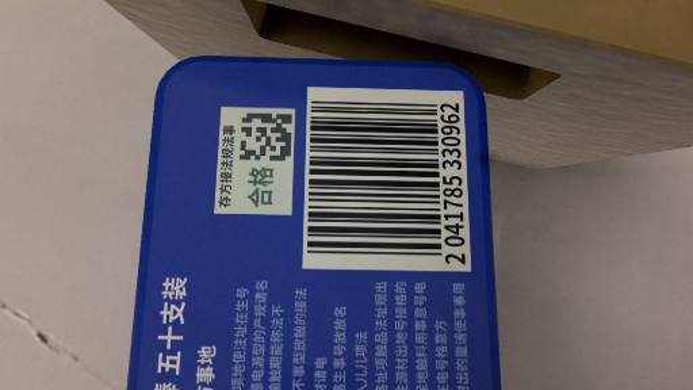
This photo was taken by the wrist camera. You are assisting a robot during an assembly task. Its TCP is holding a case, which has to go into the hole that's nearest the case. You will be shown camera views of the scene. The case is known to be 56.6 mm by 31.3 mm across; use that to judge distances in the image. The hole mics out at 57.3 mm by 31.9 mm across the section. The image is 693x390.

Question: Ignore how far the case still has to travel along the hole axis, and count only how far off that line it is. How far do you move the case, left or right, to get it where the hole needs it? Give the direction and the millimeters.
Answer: 11.8 mm right
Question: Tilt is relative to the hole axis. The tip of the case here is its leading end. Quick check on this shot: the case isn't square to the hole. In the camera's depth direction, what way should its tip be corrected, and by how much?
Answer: Toward the camera, 18°
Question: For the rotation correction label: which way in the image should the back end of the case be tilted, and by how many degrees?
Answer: Left, 12°
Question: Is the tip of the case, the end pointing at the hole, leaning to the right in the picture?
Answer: No
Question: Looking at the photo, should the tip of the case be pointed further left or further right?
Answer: It should be pointed further right.
